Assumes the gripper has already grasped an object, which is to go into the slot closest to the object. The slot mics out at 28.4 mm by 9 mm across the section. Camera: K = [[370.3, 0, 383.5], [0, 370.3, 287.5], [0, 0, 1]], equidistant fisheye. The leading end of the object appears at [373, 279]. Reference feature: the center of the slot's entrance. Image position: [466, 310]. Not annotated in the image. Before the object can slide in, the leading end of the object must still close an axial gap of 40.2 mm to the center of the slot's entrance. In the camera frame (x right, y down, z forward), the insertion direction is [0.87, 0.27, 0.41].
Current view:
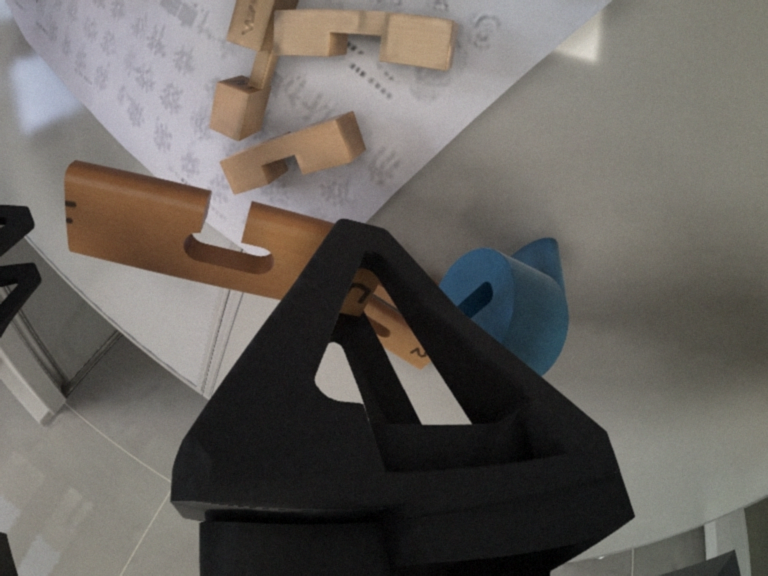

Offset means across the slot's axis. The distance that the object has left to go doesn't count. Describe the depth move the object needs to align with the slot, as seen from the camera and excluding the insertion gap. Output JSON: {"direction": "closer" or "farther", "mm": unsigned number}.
{"direction": "farther", "mm": 5}
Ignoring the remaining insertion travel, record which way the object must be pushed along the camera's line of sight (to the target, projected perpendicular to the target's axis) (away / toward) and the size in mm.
Away, 5 mm
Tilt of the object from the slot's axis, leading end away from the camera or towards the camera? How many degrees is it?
Towards, 1 degree
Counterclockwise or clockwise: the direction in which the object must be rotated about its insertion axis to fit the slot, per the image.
clockwise
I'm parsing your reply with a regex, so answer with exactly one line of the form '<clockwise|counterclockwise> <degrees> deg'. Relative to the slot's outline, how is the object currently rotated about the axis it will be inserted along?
counterclockwise 11 deg
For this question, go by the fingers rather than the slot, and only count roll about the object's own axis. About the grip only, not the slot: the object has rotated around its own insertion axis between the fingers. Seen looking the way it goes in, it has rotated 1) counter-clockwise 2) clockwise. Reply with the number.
1
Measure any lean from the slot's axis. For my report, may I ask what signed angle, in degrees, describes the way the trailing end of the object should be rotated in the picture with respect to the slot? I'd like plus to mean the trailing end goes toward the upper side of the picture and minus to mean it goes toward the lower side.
+4°
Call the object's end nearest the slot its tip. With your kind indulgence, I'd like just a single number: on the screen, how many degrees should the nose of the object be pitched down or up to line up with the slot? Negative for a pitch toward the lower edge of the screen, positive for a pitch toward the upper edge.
-4°
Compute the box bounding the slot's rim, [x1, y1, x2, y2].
[442, 281, 493, 336]
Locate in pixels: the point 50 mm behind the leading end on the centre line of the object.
[206, 239]
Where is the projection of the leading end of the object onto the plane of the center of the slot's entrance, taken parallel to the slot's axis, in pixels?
[474, 311]
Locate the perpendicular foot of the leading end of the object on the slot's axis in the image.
[367, 278]
